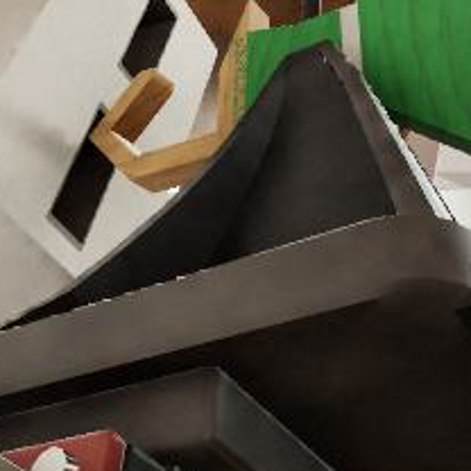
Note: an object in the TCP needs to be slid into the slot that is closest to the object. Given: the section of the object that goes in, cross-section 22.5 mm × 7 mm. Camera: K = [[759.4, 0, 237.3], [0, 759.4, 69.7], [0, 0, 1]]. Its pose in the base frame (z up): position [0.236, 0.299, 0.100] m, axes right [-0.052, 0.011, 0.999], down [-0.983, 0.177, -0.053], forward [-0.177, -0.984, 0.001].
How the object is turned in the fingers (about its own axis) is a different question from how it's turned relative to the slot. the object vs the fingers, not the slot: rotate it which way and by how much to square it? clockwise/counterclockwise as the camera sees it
clockwise, 15°
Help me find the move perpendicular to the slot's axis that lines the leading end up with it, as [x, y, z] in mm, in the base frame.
[-4.9, 1.4, 0.5]
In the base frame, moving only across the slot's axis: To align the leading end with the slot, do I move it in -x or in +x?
-x
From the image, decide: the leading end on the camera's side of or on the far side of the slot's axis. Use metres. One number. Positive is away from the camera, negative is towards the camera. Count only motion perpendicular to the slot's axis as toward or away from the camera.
0.0001
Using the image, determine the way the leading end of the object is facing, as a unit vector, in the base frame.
[-0.32, -0.42, -0.85]
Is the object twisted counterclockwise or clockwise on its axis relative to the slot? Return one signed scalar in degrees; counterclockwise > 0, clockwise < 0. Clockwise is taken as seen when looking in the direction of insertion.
15
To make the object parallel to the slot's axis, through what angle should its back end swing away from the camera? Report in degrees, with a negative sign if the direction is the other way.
1
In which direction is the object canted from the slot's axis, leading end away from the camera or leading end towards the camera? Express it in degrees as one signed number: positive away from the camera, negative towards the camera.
1
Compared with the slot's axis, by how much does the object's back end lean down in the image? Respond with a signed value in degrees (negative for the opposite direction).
-6
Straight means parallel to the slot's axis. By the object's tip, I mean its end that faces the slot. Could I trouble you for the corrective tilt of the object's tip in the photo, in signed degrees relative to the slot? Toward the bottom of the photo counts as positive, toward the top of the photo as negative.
-6°
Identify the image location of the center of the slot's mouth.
(91, 173)
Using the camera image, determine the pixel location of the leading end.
(100, 144)
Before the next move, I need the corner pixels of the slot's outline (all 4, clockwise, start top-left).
(99, 107), (126, 139), (82, 245), (50, 213)
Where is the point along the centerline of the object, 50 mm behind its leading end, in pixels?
(336, 69)
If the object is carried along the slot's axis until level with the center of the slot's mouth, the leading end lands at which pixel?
(87, 146)
